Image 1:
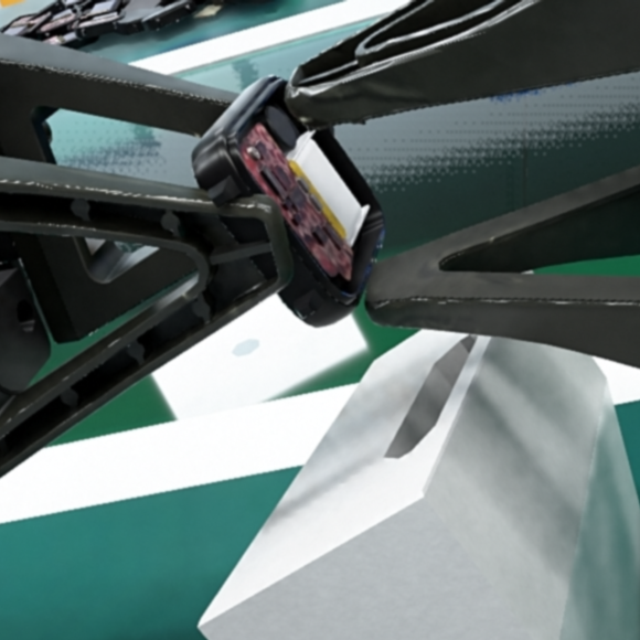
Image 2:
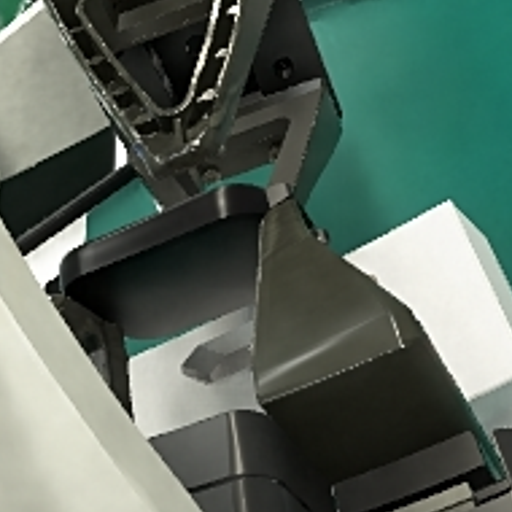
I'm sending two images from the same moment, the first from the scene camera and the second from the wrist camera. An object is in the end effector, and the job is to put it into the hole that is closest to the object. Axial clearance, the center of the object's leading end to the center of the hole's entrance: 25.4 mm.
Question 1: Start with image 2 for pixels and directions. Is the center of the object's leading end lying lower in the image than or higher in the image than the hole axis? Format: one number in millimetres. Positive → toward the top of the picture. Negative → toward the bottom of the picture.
2.6
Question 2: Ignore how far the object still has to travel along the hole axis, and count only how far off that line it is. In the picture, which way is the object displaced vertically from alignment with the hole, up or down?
Up
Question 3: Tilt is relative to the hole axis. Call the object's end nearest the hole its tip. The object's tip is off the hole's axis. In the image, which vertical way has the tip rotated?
Down
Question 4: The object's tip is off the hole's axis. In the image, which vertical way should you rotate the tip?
Up
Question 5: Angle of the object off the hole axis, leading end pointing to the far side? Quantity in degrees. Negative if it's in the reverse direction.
3.5
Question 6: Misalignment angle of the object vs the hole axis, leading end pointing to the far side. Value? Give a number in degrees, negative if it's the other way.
3.5
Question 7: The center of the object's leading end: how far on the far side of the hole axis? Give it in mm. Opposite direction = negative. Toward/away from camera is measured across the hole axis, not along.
-0.4
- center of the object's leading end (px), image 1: [357, 281]
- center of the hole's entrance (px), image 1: [434, 391]
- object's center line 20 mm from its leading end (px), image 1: [291, 191]
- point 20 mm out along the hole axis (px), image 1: [371, 306]
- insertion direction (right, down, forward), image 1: [0.59, 0.78, 0.22]
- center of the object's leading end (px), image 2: [227, 300]
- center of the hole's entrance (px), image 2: [276, 332]
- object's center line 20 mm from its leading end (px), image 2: [186, 268]
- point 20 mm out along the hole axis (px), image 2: [234, 315]
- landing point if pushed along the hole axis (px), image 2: [281, 323]
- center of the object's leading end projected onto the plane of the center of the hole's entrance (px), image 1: [439, 391]
